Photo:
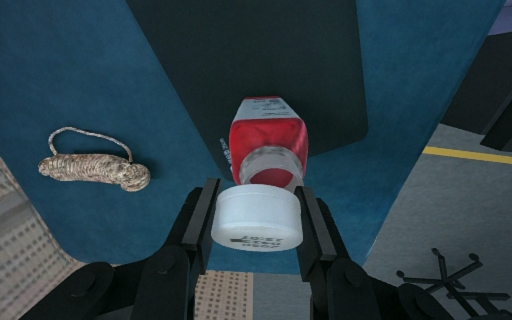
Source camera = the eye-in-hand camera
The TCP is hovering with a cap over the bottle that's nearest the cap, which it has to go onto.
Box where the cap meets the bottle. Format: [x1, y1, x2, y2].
[180, 110, 330, 260]
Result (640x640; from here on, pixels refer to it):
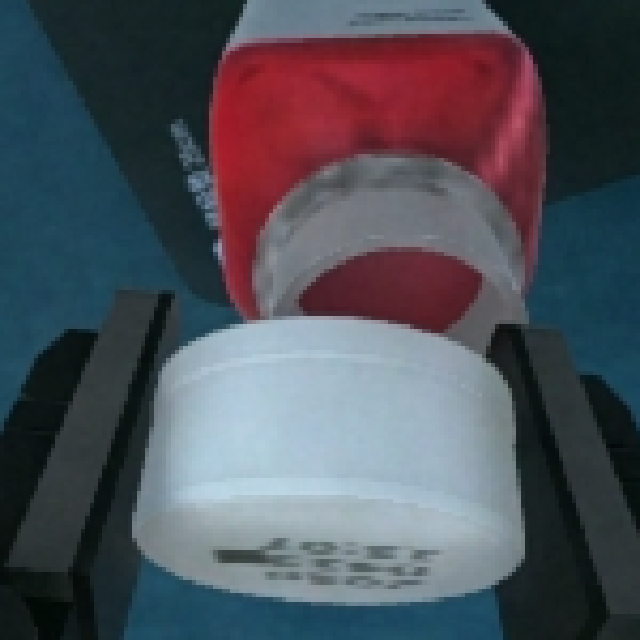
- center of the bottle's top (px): [398, 350]
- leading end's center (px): [333, 405]
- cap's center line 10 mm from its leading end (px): [329, 493]
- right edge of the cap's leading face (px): [510, 407]
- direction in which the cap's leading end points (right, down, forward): [0.05, -0.78, 0.63]
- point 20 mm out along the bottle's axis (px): [413, 468]
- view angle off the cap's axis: 66°
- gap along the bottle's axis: 11 mm
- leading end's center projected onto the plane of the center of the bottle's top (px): [332, 347]
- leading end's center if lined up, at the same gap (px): [405, 408]
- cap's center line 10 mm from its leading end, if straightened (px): [333, 471]
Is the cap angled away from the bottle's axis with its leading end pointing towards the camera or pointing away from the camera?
towards
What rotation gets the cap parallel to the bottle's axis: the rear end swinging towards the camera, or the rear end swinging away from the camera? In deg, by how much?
24° towards
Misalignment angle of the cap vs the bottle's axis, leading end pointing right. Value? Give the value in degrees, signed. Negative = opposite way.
4
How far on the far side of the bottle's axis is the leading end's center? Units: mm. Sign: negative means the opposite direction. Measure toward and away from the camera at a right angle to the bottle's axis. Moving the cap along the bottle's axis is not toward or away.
-1
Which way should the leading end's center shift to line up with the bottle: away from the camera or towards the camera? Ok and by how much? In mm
1 mm away
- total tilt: 24°
